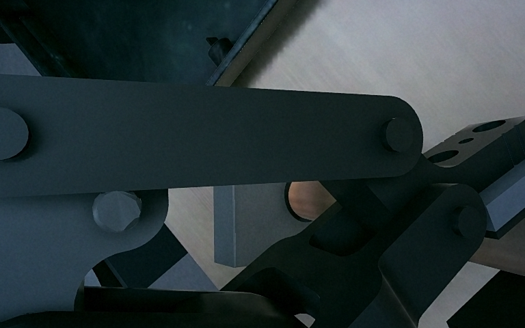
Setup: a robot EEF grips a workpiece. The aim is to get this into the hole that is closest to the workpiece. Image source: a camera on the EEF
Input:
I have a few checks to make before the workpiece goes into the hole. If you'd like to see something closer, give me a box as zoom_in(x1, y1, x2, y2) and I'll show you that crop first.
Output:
zoom_in(270, 140, 370, 240)
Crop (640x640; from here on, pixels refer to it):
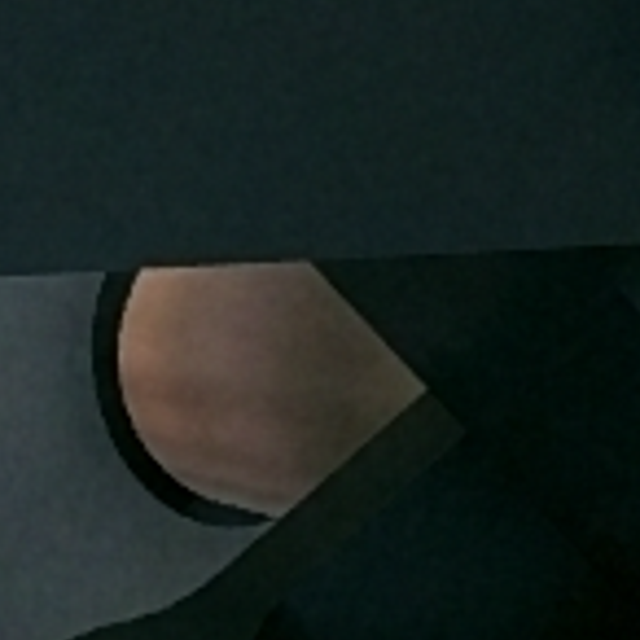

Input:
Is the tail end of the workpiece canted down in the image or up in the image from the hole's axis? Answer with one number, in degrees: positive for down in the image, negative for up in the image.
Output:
+6

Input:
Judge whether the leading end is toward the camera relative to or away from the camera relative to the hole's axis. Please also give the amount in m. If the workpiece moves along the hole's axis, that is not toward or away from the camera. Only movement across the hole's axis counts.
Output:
0.0016 m toward

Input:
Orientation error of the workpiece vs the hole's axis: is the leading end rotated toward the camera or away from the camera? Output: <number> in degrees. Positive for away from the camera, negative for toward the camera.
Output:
+12
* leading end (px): (248, 351)
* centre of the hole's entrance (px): (230, 357)
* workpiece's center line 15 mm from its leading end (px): (333, 361)
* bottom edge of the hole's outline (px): (249, 527)
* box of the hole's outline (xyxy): [92, 189, 357, 527]
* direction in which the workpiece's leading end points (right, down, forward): [-0.33, 0.03, 0.94]
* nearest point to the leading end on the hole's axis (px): (263, 353)
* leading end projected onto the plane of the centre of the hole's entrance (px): (215, 355)
